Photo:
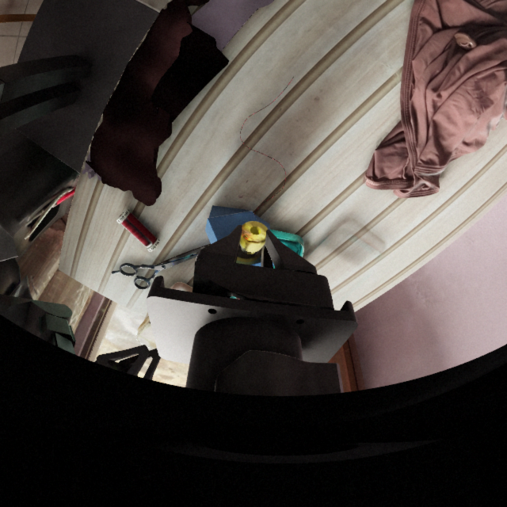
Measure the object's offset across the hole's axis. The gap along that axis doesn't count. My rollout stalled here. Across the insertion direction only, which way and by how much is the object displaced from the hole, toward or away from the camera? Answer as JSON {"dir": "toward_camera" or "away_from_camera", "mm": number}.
{"dir": "toward_camera", "mm": 3.5}
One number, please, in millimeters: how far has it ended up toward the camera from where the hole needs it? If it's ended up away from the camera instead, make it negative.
+3.5 mm
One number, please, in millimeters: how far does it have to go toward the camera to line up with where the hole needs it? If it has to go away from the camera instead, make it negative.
-3.5 mm
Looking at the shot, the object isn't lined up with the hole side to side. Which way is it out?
Right
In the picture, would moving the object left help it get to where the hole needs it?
Yes
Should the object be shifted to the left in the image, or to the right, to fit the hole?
It should be shifted to the left.
